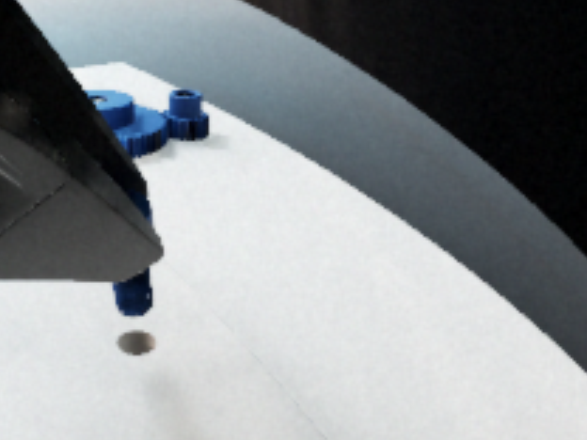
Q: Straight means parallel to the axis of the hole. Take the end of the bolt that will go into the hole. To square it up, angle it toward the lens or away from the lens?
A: Toward the lens

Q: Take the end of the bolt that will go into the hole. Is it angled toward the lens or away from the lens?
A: Away from the lens
